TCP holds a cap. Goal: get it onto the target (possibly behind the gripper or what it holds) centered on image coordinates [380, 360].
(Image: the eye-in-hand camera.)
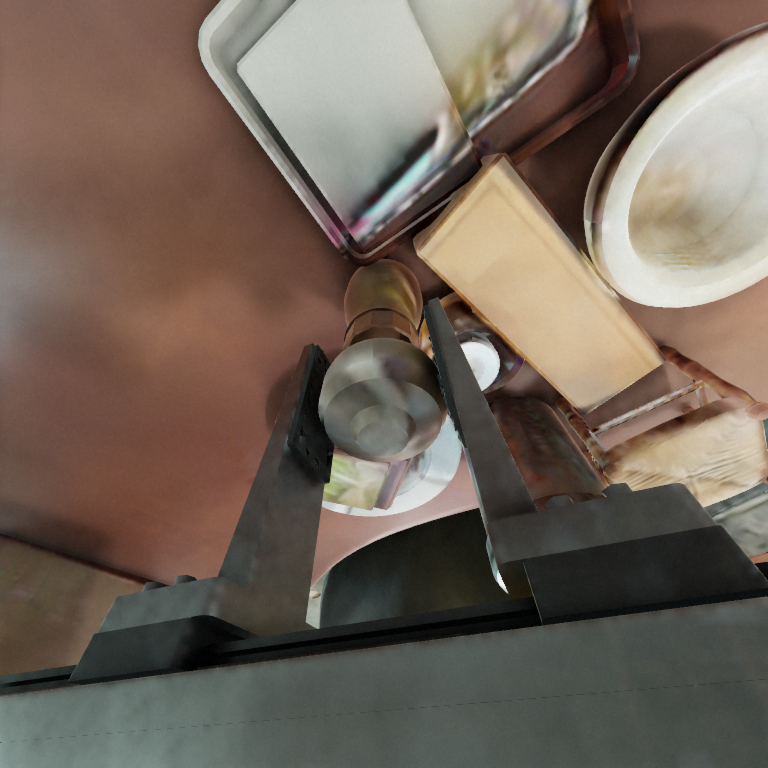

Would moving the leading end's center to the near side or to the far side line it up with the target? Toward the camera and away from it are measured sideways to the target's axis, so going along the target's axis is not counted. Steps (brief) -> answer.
Leading end at (383, 386), target at (380, 360)
Gap along the axis ≈ 34.8 mm
Pushed straight on, it lands at (384, 344)
Its miss has a component of 16.1 px to the near side
Scale that way ≈ 1.94 px/mm
Offset = 16.1 / 1.94 = 8.3 mm
Answer: far side

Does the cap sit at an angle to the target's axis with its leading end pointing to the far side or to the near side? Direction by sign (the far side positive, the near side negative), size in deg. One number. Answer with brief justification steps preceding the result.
If it were straight, the cap would be seen about 33° from end-on
It's seen about 38° from end-on
Its back end leans 38 - 33 = 5° to the far side, so its leading end points to the near side
Answer: -5
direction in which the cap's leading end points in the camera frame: [0.00, -0.62, 0.79]
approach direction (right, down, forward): [0.01, -0.54, 0.84]
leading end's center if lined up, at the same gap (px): (378, 404)
